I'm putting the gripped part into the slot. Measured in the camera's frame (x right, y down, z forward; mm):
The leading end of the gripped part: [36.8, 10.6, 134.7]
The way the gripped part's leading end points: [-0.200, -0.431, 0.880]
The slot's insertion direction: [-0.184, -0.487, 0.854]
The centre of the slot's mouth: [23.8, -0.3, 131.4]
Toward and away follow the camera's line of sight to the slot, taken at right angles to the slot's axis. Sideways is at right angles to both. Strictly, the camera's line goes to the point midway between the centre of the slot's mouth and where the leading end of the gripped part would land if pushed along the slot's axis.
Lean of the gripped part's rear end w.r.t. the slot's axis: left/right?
right
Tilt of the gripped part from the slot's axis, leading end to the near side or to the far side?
far side
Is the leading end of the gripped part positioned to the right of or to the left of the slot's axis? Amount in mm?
right, 3.5 mm
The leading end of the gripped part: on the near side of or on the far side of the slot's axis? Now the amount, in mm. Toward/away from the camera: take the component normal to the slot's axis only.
far side, 16.2 mm
